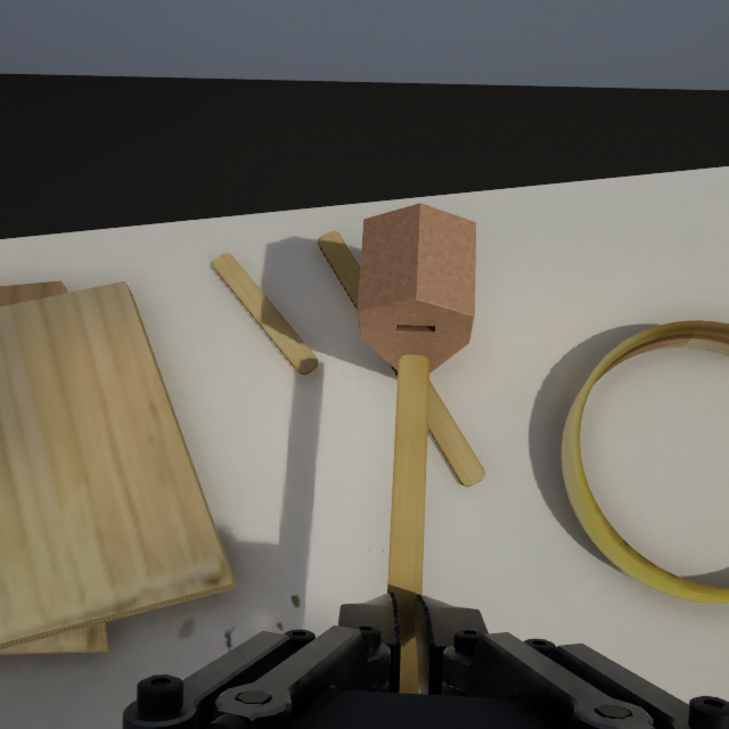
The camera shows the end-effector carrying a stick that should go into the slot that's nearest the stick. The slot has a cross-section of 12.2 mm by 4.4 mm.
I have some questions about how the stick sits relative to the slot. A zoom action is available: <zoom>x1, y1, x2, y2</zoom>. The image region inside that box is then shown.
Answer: <zoom>350, 270, 550, 470</zoom>
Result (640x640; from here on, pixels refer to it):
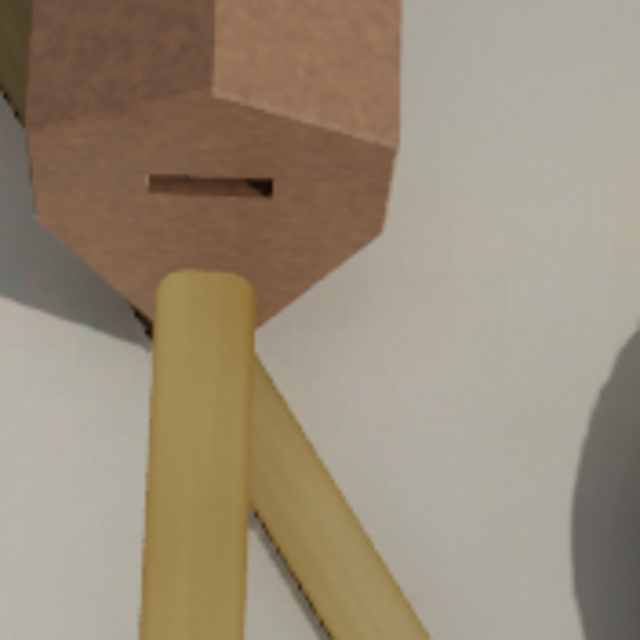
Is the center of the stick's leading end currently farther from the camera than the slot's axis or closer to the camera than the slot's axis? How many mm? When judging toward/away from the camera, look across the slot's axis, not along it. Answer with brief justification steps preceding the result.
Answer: Leading end at x=206, y=274, slot at x=210, y=186
Gap along the axis ≈ 11.5 mm
Pushed straight in, it lands at x=211, y=163
Its miss has a component of 22.7 px closer to the camera
Scale that way ≈ 4.32 px/mm
Offset = 22.7 / 4.32 = 5.3 mm
Final answer: closer, 5.3 mm
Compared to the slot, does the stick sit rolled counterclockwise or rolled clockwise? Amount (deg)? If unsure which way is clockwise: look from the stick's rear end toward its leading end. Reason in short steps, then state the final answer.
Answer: Across its leading end, its midline runs from x=159, y=272 to x=253, y=277
Matched to the slot, that would run from x=159, y=273 to x=253, y=276
So it's rolled about 2° clockwise
Final answer: clockwise, 2 degrees
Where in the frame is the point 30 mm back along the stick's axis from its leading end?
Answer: x=193, y=581
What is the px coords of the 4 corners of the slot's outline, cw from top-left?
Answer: x=147, y=174, x=273, y=179, x=271, y=198, x=148, y=193
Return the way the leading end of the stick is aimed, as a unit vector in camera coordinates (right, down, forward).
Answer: [0.06, -0.93, 0.37]
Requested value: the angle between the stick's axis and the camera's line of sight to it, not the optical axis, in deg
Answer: 68 degrees
